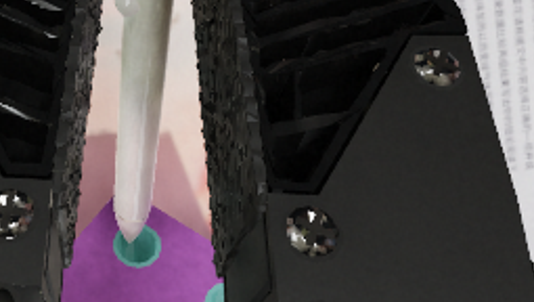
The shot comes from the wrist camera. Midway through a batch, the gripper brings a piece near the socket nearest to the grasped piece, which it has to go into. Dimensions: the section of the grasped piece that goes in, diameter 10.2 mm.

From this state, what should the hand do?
Shift the piece 2.3 mm right and 0.6 mm to the far side. Then slide it straight in.

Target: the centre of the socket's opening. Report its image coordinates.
(137,244)

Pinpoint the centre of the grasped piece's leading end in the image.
(129,240)

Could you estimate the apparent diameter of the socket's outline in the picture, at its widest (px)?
39

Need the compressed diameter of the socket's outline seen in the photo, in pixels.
35

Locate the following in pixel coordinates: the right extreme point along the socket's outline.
(156,246)

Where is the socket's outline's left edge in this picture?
(117,243)

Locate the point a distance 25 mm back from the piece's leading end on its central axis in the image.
(133,190)

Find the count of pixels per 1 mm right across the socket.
3.4

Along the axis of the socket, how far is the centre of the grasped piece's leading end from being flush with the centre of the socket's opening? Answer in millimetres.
3.0 mm

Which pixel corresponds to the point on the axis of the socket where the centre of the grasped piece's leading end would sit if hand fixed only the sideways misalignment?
(137,239)

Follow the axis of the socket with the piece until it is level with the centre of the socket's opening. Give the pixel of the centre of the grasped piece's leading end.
(129,245)
